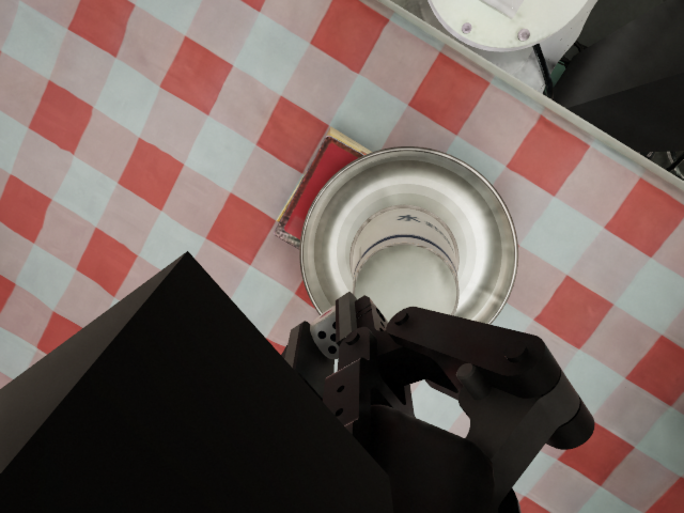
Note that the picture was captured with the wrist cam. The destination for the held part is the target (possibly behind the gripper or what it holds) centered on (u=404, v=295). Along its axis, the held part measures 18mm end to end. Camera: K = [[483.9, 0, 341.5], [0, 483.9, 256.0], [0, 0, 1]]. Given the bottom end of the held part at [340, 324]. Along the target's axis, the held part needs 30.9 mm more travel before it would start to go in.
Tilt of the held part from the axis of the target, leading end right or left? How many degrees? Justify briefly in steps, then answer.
Leading end at [340, 324]
10 mm back along its center line: [337, 331]
If it were straight, that would be at [337, 332]
The difference has a component of 0.7 px left
At about 2.37 px/mm, that's 0.7 / 2.37 = 0.3 mm
Its back end leans asin(0.3 / 10) = 2° that way, so its leading end points right
Answer: right, 2 deg
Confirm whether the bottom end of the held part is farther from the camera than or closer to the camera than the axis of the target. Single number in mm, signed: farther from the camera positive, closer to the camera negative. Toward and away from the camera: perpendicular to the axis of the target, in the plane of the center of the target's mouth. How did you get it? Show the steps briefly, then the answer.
Leading end at [340, 324], target at [404, 295]
Gap along the axis ≈ 30.9 mm
Pushed straight in, it lands at [348, 304]
Its miss has a component of 18.5 px farther from the camera
Scale that way ≈ 1.93 px/mm
Offset = 18.5 / 1.93 = 9.6 mm
Answer: 9.6
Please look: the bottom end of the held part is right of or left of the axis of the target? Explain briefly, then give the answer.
Leading end at [340, 324], target at [404, 295]
Gap along the axis ≈ 30.9 mm
Pushed straight in, it lands at [348, 304]
Its miss has a component of 54.5 px left
Scale that way ≈ 2.01 px/mm
Offset = 54.5 / 2.01 = 27.1 mm
Answer: left
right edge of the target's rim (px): [456, 304]
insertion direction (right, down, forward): [0.12, -0.19, 0.97]
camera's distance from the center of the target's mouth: 24.2 cm
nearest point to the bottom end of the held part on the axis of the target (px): [405, 314]
